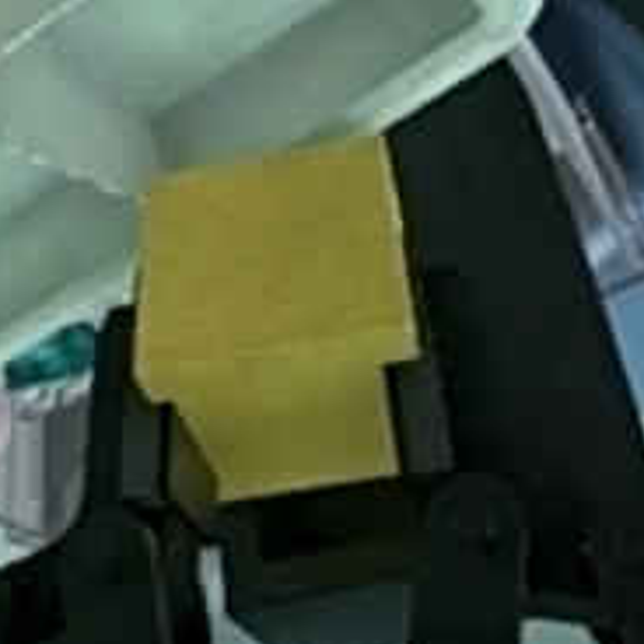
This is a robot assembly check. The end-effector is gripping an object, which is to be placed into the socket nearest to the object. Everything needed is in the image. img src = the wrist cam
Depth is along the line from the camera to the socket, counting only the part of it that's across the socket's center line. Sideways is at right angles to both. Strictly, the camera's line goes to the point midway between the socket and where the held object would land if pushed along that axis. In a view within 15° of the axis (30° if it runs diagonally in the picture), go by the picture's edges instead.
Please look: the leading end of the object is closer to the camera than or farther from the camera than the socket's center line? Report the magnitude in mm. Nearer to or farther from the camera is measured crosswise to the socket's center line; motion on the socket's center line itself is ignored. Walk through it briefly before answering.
Leading end at x=317, y=389, socket at x=350, y=444
Gap along the axis ≈ 20.0 mm
Pushed straight in, it lands at x=347, y=444
Its miss has a component of 1.9 px farther from the camera
Scale that way ≈ 4.94 px/mm
Offset = 1.9 / 4.94 = 0.4 mm
So: Farther, 0.4 mm
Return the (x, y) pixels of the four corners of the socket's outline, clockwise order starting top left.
x=242, y=381, x=434, y=333, x=473, y=516, x=261, y=563
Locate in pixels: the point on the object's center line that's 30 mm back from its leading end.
x=273, y=269
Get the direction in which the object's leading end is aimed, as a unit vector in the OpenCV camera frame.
[0.15, 0.54, 0.83]
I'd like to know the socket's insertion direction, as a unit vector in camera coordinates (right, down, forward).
[0.22, 0.48, 0.85]
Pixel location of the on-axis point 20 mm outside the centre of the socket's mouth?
x=320, y=389
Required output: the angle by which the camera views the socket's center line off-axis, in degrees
30 degrees
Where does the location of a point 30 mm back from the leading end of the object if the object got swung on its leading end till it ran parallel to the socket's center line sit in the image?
x=259, y=282
